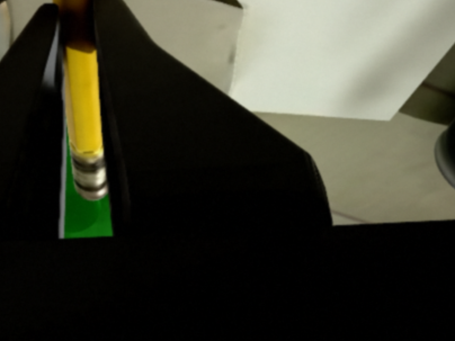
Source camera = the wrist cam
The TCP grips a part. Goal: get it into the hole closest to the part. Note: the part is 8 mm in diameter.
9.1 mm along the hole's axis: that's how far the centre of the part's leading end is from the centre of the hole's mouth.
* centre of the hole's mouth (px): (72, 207)
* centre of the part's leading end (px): (92, 186)
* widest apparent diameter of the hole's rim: 56 px
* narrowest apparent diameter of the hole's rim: 49 px
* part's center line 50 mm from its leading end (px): (78, 41)
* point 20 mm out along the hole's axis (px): (66, 160)
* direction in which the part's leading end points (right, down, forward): [0.06, 0.65, 0.76]
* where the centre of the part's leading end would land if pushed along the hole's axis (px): (94, 206)
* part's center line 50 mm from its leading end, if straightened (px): (78, 45)

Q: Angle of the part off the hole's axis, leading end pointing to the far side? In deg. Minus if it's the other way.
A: -1

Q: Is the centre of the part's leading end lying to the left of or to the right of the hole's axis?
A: right

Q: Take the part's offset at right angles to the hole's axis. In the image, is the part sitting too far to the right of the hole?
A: Yes
